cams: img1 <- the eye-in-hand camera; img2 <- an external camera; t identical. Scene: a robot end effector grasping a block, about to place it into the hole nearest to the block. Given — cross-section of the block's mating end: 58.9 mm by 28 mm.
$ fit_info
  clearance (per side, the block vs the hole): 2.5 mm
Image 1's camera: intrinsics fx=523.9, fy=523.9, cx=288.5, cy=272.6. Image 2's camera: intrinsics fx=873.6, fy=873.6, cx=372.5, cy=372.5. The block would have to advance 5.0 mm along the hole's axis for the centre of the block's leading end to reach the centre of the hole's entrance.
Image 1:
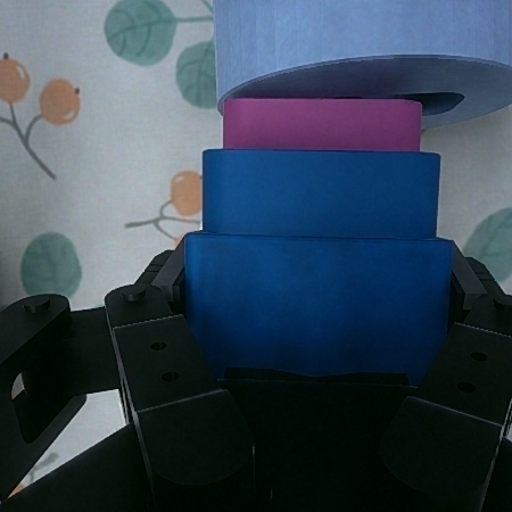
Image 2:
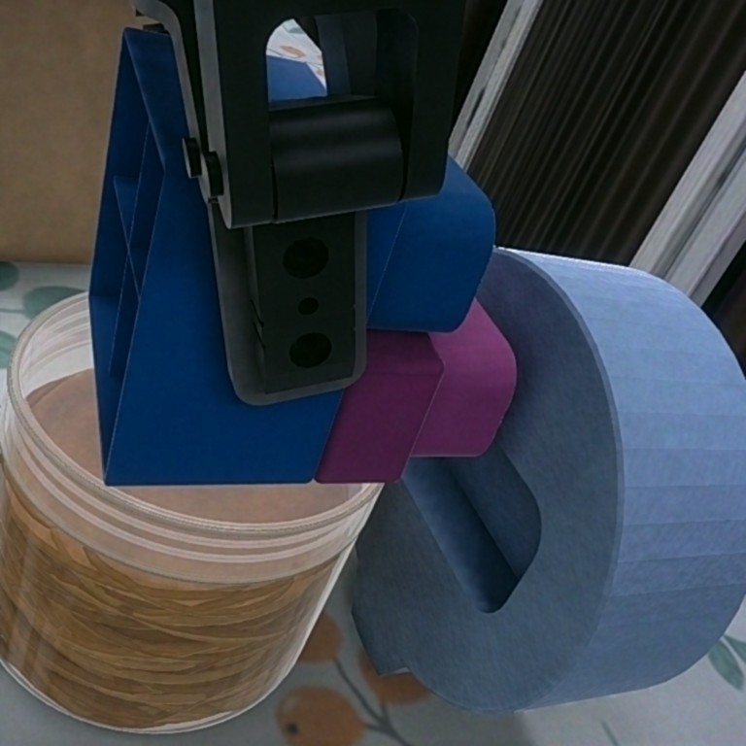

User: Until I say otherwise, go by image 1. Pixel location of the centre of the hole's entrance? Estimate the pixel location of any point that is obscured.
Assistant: (367, 108)
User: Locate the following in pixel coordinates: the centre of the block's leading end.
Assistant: (321, 106)
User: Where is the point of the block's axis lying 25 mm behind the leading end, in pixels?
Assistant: (318, 188)
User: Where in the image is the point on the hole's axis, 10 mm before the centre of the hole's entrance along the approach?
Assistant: (367, 136)
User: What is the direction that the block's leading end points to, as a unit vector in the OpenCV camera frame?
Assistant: [0.03, -0.99, -0.12]
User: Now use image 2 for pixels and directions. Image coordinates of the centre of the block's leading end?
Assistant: (448, 338)
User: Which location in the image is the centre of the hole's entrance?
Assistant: (453, 473)
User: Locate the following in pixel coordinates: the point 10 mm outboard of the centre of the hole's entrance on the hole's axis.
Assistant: (416, 473)
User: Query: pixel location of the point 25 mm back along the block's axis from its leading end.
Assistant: (346, 331)
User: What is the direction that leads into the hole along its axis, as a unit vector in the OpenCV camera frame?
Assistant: [0.87, 0.05, 0.50]
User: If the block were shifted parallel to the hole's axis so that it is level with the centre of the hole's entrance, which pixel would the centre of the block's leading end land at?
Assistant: (466, 340)
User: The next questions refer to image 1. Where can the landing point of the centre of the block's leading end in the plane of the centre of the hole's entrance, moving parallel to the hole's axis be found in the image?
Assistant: (321, 89)
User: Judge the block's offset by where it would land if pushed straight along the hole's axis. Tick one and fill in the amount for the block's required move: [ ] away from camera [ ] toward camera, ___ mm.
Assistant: Away from camera, 27.2 mm
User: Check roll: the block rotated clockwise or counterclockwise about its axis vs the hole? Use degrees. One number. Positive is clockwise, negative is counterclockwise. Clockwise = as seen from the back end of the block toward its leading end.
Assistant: -1
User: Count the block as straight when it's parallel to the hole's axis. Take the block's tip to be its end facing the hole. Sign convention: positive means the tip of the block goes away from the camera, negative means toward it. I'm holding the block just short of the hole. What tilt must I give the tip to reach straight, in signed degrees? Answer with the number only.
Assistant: 3
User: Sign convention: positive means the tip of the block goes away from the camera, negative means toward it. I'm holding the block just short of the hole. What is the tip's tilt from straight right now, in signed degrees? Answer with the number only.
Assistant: -3
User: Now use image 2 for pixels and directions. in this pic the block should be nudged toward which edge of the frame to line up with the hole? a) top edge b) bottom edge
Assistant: b
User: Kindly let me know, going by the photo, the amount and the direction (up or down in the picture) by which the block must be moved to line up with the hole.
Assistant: Down, 30.8 mm
